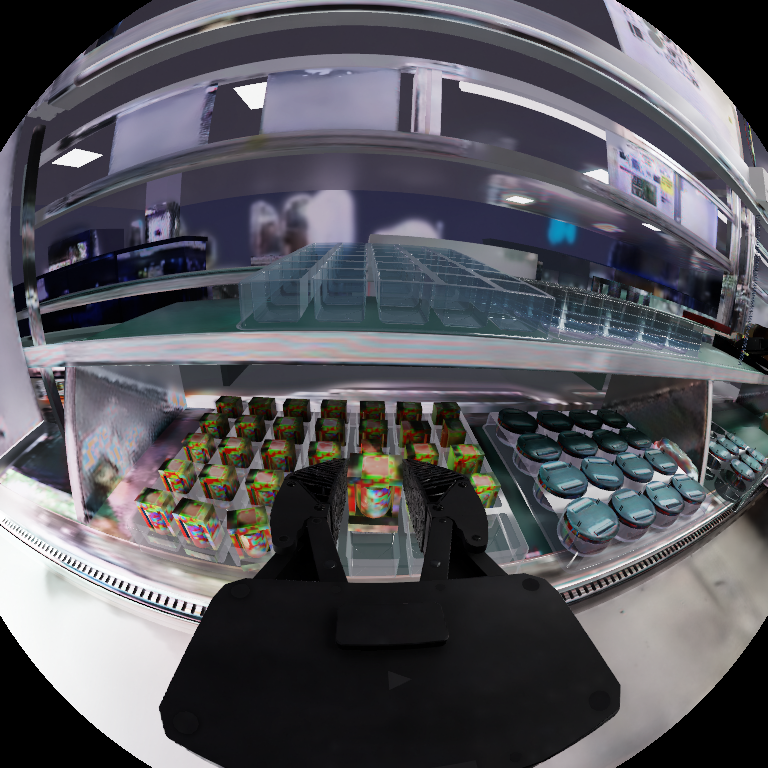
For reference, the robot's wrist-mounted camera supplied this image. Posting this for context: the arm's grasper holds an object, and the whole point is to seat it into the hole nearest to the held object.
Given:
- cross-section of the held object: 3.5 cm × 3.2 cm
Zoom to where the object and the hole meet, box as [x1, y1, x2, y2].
[300, 390, 480, 570]
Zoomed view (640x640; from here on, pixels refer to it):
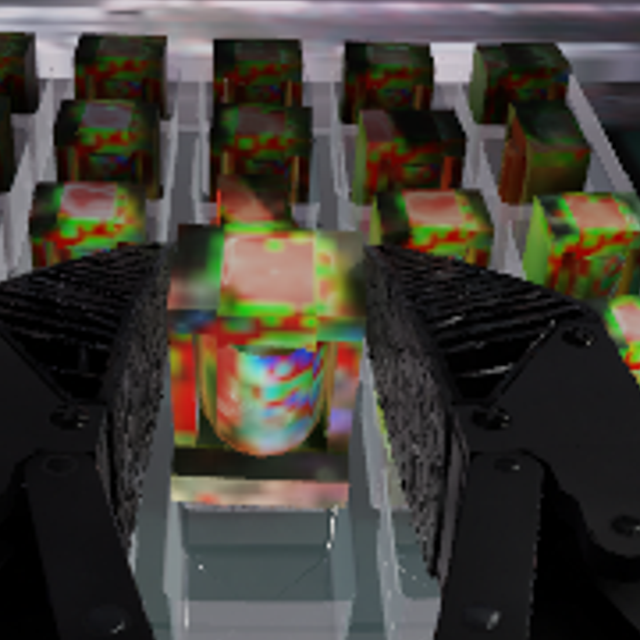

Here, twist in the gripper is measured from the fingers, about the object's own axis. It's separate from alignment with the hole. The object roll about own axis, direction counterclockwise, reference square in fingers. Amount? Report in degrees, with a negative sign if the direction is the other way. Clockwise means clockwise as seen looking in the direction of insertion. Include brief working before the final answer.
Across its bottom, its midline runs from [195, 441] to [326, 446]
Square in the fingers, that would run from [195, 443] to [326, 444]
So it's rolled about 2° clockwise
Final answer: -2

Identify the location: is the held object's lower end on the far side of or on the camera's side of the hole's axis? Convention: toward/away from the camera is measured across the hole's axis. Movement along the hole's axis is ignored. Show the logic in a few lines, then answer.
Bottom at [261, 444], hole at [260, 527]
Gap along the axis ≈ 30.3 mm
Pushed straight in, it lands at [257, 535]
Its miss has a component of 7.6 px towards the camera
Scale that way ≈ 3.5 px/mm
Offset = 7.6 / 3.5 = 2.2 mm
Final answer: Camera's side

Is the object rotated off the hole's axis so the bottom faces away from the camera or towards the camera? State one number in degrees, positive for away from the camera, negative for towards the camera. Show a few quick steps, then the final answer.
If it were straight, the object would be seen about 42° from end-on
It's seen about 34° from end-on
Its back end leans 42 - 34 = 8° towards the camera, so its bottom points away from the camera
Final answer: +8

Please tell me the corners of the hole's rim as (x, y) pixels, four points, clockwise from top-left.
[171, 458], [346, 460], [359, 600], [162, 599]

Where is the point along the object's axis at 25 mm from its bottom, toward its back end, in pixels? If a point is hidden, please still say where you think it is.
[264, 368]

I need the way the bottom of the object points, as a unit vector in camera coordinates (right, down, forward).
[-0.05, 0.85, 0.52]
